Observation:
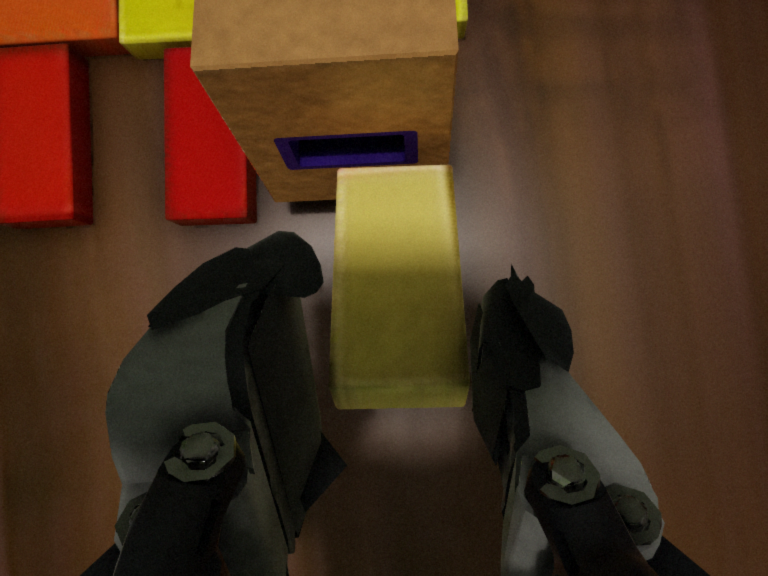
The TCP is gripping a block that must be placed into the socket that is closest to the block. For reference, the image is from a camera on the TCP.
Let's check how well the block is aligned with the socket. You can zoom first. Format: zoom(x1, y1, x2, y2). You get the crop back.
zoom(180, 50, 630, 500)
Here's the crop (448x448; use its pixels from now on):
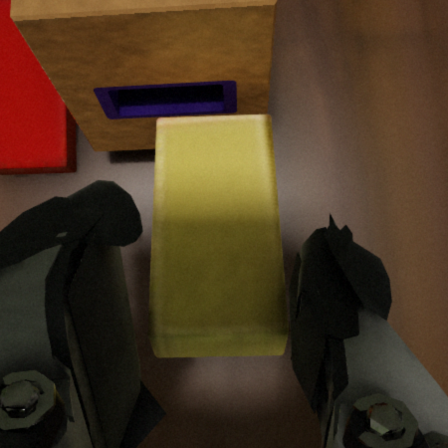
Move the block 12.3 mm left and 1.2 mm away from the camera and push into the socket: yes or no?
No. Tilt the block's back end 15° away from the camera, pivoting on its leading end. Then make that move, and slide it straight in.
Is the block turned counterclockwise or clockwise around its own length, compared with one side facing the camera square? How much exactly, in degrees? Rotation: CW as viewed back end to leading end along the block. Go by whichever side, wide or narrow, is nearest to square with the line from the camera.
1° counterclockwise
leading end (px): (214, 132)
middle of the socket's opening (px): (168, 101)
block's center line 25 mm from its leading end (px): (215, 211)
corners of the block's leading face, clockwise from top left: (156, 116), (271, 112), (268, 147), (162, 150)
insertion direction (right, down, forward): [-0.03, -0.97, 0.25]
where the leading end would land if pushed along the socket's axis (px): (213, 98)
